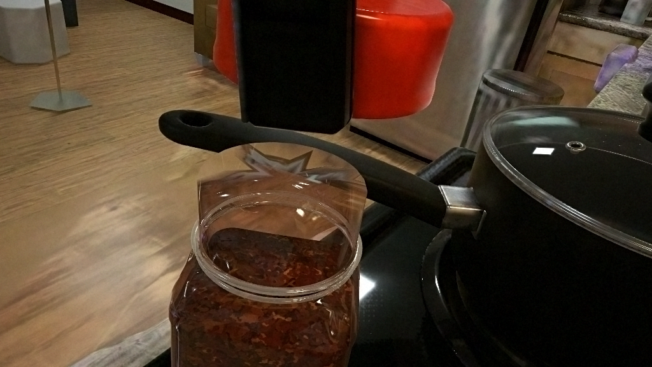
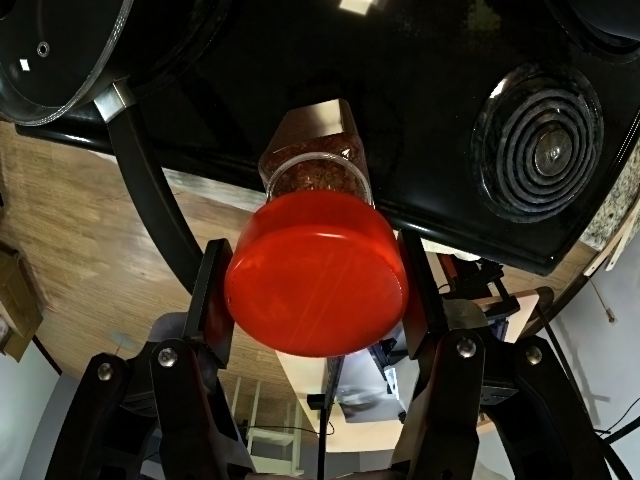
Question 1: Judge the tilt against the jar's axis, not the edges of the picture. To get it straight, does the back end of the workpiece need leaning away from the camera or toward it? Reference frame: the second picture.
Away from the camera
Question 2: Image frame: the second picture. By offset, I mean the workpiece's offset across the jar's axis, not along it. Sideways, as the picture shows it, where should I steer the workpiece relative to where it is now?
Further left
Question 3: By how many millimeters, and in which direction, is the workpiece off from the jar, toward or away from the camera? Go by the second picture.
8.3 mm toward the camera
